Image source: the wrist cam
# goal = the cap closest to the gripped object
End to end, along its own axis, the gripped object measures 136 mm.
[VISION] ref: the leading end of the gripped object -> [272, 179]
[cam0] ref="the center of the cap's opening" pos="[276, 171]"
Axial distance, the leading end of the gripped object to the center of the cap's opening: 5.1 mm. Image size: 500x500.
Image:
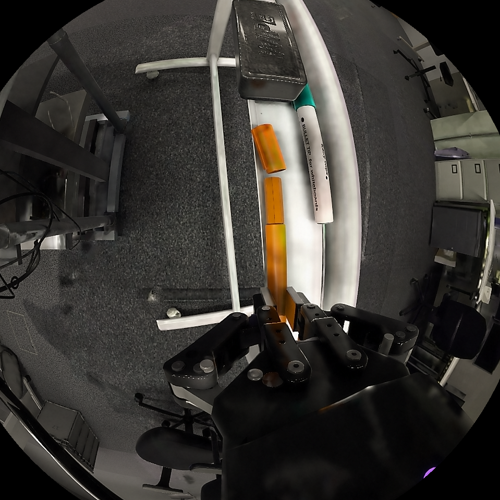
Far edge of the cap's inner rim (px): [276, 172]
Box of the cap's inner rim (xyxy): [267, 168, 285, 173]
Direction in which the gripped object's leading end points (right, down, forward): [-0.05, -0.99, -0.12]
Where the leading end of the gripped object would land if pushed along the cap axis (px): [270, 172]

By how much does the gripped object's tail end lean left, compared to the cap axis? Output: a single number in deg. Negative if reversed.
10

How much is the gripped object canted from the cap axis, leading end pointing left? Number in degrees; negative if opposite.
-10

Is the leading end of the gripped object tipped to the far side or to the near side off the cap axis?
Far side

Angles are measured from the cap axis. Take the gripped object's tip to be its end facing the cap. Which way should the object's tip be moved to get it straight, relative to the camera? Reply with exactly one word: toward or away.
toward
